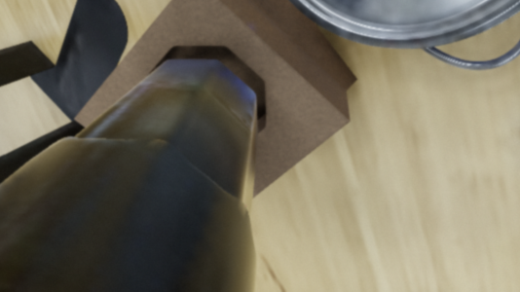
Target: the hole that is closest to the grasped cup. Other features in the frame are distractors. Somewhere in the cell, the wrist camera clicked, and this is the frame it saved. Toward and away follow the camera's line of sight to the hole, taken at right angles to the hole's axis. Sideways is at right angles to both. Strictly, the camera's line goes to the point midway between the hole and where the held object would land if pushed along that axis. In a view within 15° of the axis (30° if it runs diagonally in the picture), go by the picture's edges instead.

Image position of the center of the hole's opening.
(205, 103)

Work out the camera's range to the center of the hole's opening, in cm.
21.5 cm

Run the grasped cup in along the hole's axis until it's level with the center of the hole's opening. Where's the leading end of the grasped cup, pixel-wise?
(208, 94)

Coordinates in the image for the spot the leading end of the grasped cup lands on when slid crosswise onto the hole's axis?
(196, 122)

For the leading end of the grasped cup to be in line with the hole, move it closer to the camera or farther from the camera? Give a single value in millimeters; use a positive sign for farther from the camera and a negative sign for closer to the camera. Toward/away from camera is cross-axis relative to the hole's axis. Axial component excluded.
4.9

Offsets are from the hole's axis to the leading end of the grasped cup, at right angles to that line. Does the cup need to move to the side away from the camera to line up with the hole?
Yes

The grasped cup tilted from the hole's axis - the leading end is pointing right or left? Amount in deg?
right, 1°

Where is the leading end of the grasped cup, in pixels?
(199, 113)

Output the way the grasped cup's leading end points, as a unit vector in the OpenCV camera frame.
[0.13, -0.46, 0.88]

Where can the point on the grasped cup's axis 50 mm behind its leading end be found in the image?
(164, 180)

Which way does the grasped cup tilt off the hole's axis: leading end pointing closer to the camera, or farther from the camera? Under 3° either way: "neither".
neither

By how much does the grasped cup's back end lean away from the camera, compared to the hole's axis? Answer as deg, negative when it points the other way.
-1
